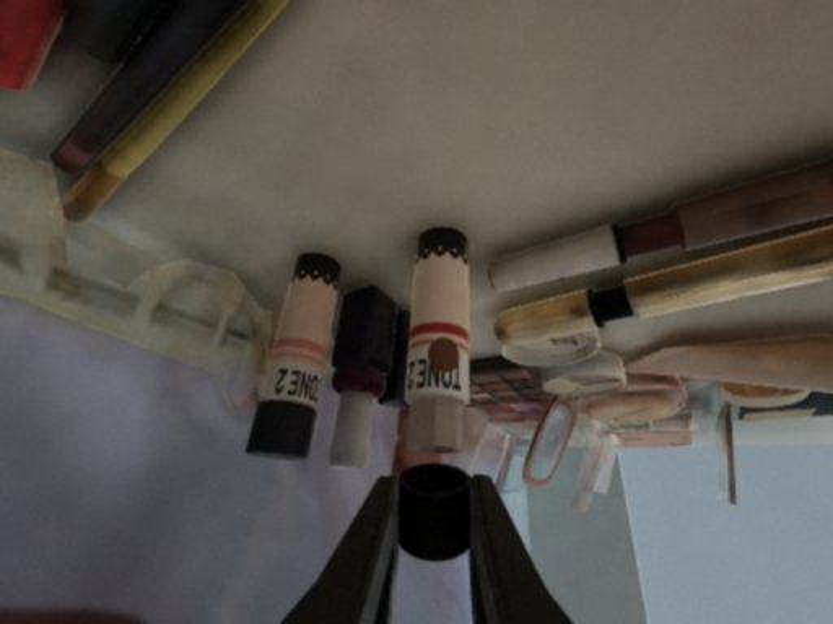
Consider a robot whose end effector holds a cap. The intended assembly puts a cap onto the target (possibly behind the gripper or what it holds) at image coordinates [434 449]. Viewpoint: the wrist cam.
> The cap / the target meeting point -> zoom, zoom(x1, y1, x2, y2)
zoom(340, 430, 510, 600)
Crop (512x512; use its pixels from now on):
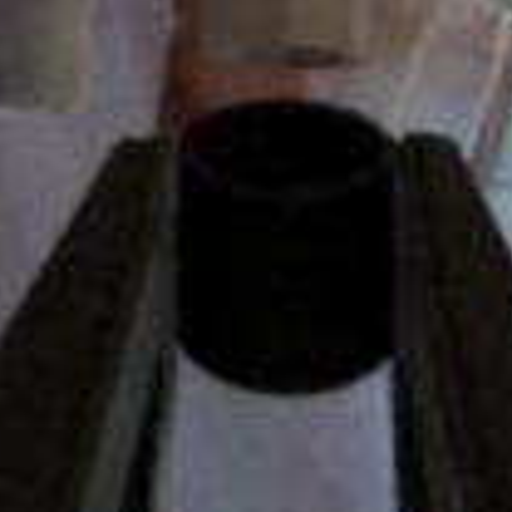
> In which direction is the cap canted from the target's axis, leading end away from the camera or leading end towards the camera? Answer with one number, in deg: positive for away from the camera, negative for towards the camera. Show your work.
If it were straight, the cap would be seen about 86° from end-on
It's seen about 114° from end-on
Its rear end leans 114 - 86 = 28° away from the camera, so its leading end points towards the camera
Answer: -28
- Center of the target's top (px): (287, 57)
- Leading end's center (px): (285, 141)
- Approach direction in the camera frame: [0.06, -0.88, 0.46]
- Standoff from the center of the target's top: 7.2 mm
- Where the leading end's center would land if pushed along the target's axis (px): (288, 53)
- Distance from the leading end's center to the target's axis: 2.3 mm
